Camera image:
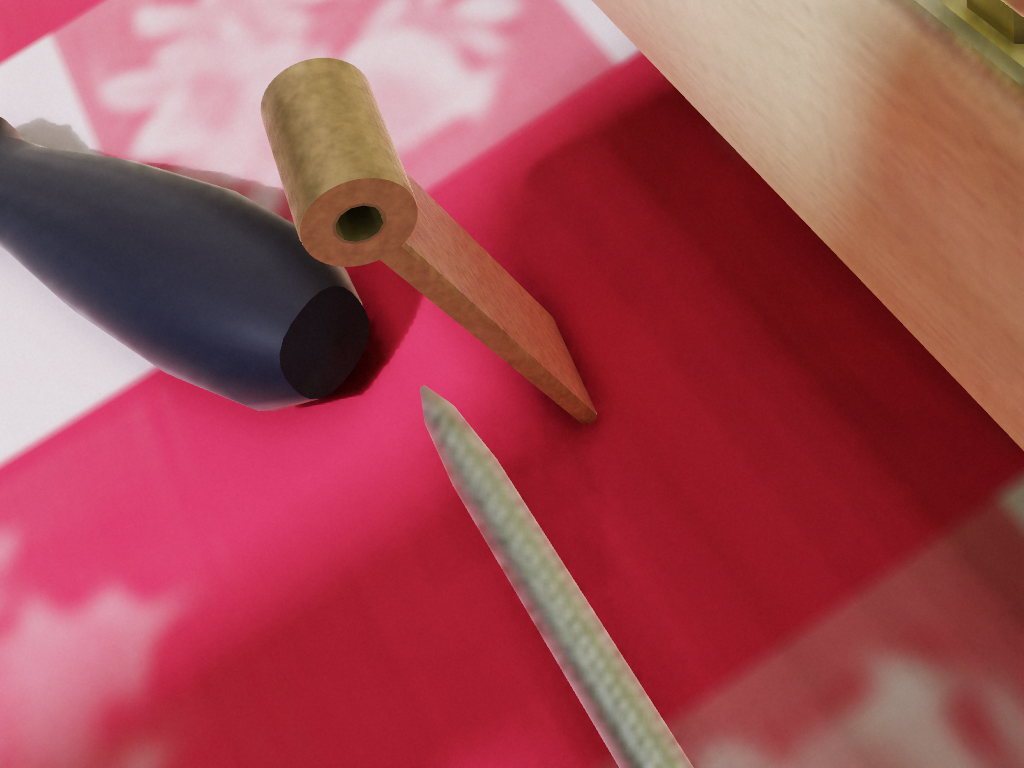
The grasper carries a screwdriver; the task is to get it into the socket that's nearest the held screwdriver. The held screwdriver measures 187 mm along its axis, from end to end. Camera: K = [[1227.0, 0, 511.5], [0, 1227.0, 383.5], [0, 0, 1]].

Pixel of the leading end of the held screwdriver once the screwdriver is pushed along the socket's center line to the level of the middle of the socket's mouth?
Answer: (367, 232)
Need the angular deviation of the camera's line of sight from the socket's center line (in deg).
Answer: 46
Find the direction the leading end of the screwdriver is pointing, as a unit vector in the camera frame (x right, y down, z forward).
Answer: [-0.43, -0.63, 0.65]
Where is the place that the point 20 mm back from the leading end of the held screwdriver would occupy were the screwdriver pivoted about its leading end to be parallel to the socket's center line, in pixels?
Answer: (486, 564)
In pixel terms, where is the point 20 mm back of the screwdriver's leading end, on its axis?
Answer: (513, 535)
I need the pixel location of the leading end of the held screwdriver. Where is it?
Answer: (423, 388)
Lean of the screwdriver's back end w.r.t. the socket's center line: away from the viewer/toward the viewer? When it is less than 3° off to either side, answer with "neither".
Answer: Toward
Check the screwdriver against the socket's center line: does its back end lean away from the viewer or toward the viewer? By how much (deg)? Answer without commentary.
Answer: 8° toward
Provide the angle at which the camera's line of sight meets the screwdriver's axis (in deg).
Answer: 47
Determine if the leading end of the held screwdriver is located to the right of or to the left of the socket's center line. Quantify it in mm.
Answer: 0.5 mm right
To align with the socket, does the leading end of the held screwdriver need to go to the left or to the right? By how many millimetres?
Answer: 0.5 mm left
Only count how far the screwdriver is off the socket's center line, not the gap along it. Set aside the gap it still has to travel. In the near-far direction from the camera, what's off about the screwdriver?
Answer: It's too far from the camera.
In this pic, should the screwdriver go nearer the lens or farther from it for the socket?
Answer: Nearer
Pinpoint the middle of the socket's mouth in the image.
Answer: (359, 223)
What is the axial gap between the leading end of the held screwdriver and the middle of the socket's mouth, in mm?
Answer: 21.5
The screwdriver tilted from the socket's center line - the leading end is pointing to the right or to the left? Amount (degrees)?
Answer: 9° left
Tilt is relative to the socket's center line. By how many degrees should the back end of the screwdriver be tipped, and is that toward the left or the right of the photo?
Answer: 9°, toward the left.
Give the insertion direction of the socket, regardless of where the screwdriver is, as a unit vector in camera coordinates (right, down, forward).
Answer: [-0.32, -0.76, 0.56]
